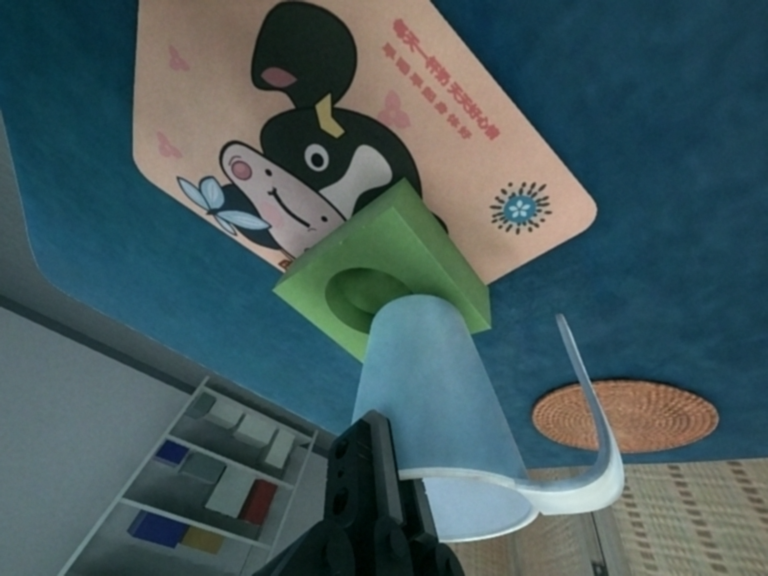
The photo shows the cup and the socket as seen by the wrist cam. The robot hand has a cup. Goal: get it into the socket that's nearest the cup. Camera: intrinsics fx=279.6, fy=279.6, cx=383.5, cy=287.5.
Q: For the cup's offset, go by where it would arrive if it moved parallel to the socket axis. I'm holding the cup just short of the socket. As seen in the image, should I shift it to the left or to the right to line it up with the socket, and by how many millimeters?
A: To the left, 34.7 mm

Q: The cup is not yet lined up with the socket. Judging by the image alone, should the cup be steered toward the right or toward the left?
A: Toward the left

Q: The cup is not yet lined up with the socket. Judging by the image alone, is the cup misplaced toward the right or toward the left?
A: Toward the right

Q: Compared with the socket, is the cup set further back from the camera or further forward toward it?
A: Further back

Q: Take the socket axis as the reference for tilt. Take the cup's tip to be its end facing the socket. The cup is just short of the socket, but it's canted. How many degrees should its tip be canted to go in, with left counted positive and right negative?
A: -10°

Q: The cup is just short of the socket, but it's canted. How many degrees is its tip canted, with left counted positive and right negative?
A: +10°

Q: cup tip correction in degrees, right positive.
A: 10

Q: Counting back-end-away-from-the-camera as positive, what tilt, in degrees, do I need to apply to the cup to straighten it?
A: 9 degrees

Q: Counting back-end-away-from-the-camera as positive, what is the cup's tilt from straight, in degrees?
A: -9 degrees
